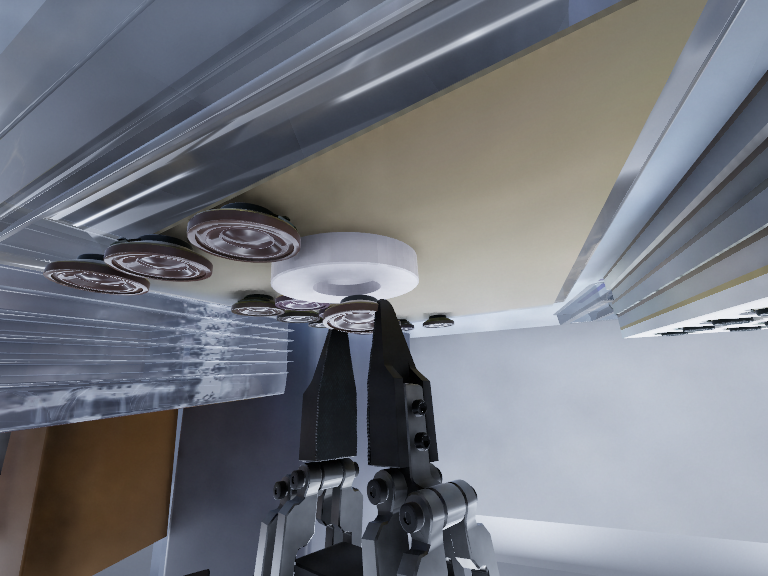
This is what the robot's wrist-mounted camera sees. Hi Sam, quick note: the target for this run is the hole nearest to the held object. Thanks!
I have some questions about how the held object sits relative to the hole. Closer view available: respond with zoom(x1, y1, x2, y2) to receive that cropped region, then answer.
zoom(290, 210, 440, 360)
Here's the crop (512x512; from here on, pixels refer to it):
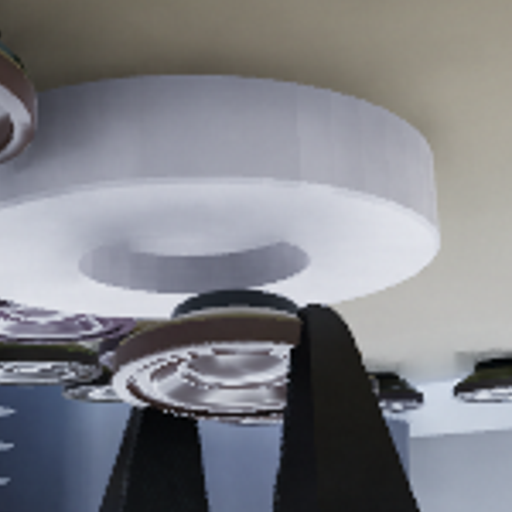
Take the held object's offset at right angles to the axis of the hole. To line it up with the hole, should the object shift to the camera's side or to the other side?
the other side
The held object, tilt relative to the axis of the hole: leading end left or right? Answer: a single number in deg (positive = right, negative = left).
2
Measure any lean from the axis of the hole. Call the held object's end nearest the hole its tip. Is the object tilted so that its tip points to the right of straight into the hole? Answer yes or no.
yes
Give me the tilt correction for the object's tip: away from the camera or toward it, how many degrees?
Toward the camera, 9°
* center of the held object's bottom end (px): x=237, y=312
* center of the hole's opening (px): x=195, y=266
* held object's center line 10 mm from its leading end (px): x=238, y=382
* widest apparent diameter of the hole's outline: 232 px
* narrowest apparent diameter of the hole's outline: 62 px
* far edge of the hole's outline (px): x=197, y=293
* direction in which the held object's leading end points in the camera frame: [-0.04, -0.91, 0.42]
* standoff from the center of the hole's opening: 8.3 mm
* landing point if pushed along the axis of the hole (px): x=235, y=253
